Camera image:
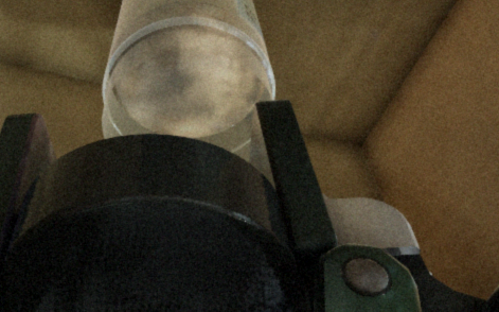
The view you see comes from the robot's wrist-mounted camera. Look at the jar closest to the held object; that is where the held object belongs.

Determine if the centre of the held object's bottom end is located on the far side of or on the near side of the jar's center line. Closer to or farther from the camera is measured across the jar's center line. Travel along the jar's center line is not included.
near side

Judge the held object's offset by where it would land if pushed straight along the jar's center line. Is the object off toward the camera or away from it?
toward

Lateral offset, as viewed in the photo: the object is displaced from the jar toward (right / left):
Left

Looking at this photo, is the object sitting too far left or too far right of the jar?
It's sitting too far left.

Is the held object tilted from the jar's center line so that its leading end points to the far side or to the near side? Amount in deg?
near side, 1 deg

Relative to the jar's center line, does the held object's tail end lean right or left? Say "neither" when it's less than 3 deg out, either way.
neither

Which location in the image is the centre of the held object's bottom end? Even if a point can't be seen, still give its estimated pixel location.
[152, 232]

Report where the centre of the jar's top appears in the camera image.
[188, 128]

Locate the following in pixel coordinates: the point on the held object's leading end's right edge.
[283, 233]

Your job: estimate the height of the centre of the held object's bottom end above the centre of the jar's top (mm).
31 mm

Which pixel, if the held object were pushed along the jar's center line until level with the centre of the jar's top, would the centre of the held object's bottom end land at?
[157, 120]
